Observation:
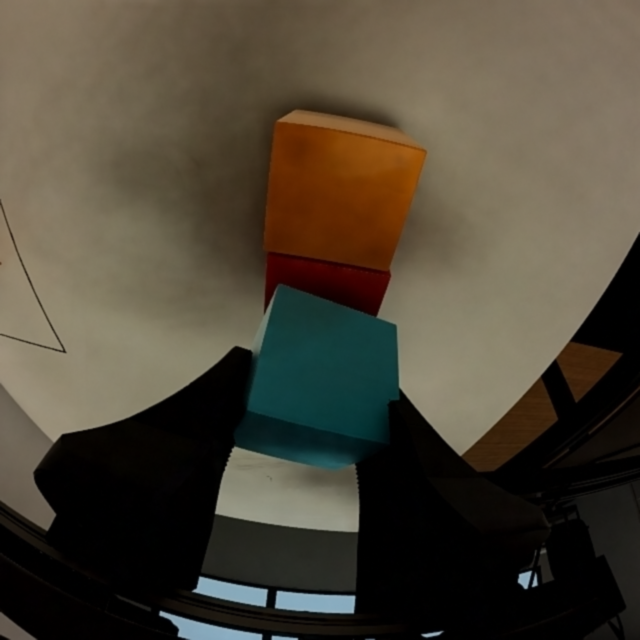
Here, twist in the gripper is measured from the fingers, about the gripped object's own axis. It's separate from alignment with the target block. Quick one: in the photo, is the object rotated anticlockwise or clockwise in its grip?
It's rotated clockwise in its grip.
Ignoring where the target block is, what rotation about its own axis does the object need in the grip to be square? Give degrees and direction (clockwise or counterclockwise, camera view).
10° counterclockwise
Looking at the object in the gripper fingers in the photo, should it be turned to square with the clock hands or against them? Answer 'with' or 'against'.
against
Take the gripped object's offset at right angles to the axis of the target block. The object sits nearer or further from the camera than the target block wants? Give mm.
Further, 6.3 mm.
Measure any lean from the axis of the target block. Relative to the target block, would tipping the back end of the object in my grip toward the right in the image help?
Yes
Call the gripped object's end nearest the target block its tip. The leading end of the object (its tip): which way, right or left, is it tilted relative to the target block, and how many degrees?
Right, 2°
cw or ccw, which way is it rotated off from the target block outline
cw
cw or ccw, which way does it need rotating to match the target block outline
ccw
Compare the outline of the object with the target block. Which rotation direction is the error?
Clockwise
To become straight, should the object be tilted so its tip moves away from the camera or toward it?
It should be tilted so its tip moves away from the camera.
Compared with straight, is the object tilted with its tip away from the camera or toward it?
It's tilted with its tip toward the camera.
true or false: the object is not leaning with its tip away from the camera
true
